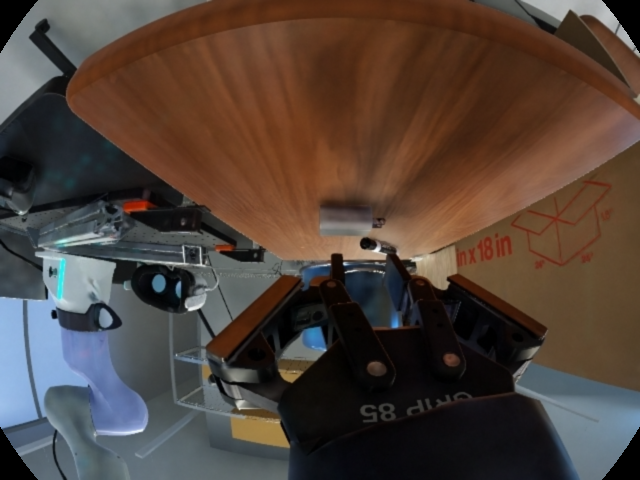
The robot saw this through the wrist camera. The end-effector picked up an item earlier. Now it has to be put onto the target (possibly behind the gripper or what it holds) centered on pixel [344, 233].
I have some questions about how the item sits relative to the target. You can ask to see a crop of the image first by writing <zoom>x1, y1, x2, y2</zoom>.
<zoom>240, 150, 430, 340</zoom>
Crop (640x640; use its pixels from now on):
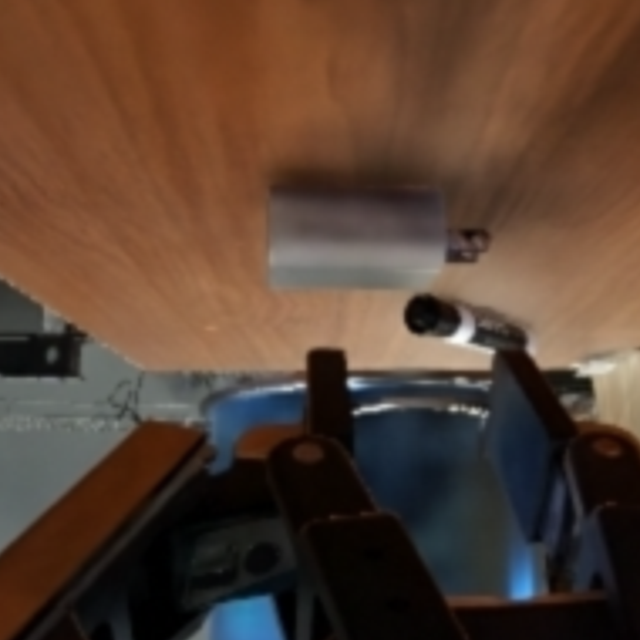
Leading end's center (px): [377, 405]
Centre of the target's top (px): [351, 280]
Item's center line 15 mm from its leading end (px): [378, 459]
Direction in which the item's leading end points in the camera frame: [0.00, -0.96, 0.28]
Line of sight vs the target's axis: 77°
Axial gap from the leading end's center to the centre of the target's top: 3.49 cm
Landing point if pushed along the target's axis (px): [375, 279]
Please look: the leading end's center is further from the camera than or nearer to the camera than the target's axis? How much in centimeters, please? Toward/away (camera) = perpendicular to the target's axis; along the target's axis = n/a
Can't tell exactly from this view: probably between 1.50 cm nearer and 0.30 cm further. I'd look again from closer, or from another side.
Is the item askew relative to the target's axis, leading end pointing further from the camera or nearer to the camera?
Further
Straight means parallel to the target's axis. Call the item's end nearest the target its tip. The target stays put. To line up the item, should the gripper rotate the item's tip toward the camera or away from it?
Rotate the tip 5° toward the camera.
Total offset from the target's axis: 0.68 cm
